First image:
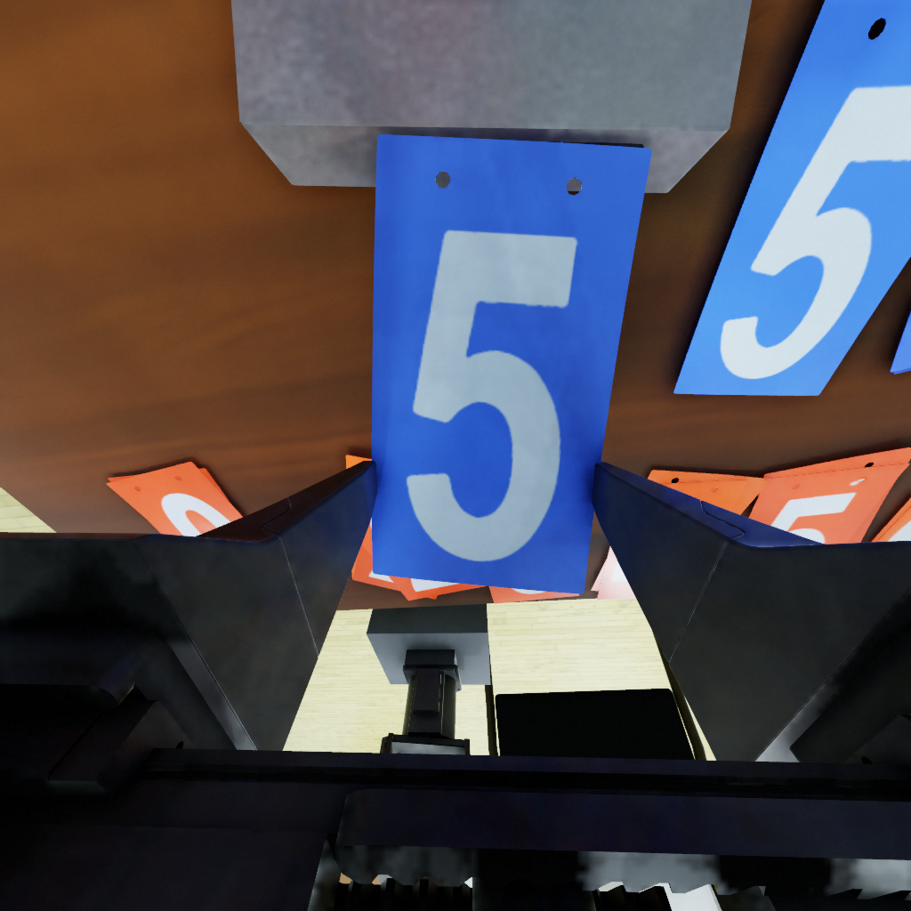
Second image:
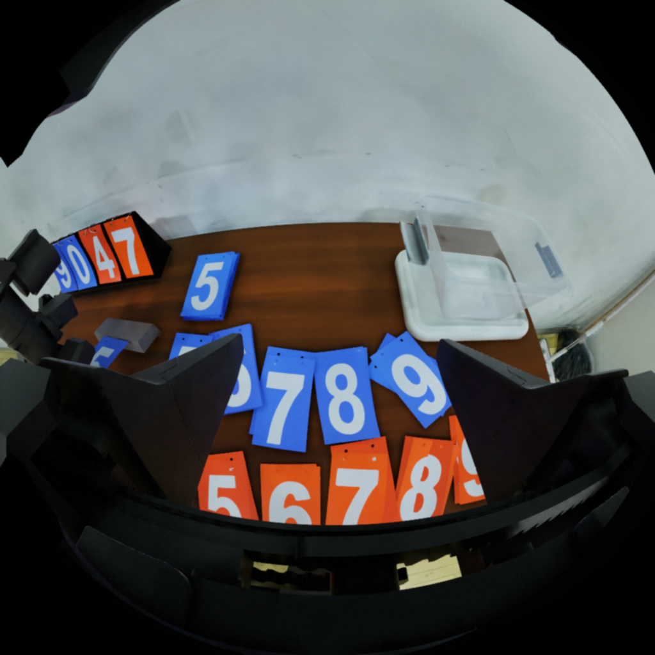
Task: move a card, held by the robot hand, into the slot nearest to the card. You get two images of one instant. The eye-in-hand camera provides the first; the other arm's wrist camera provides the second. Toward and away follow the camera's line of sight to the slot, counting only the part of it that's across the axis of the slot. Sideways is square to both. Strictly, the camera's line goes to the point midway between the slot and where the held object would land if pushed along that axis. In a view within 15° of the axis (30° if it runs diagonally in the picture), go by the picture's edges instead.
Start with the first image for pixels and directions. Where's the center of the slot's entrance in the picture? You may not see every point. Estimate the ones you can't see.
(510, 144)
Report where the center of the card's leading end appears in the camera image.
(512, 137)
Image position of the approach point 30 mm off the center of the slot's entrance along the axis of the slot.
(502, 253)
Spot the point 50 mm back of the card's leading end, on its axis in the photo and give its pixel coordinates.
(497, 323)
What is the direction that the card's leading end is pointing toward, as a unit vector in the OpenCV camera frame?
[0.06, -0.98, -0.18]
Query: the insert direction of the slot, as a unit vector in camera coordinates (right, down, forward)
[0.04, -0.98, -0.18]
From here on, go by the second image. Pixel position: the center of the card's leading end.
(116, 338)
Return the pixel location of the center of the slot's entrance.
(118, 340)
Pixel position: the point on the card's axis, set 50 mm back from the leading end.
(99, 358)
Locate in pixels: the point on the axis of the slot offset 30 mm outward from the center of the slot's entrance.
(108, 351)
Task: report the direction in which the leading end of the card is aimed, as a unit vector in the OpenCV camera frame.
[0.13, -0.63, 0.76]
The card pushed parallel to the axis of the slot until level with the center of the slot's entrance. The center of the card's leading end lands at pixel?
(116, 337)
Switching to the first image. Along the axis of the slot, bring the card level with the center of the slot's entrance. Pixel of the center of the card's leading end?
(512, 127)
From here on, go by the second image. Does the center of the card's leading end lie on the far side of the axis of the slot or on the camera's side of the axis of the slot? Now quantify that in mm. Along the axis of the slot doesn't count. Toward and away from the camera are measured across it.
camera's side, 3 mm
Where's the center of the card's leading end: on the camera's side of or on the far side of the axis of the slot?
camera's side
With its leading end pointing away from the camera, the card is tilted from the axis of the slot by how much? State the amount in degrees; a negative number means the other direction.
-0.6
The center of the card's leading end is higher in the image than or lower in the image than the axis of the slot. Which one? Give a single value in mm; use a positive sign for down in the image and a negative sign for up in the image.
-5
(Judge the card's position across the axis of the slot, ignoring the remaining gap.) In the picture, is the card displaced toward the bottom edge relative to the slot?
No
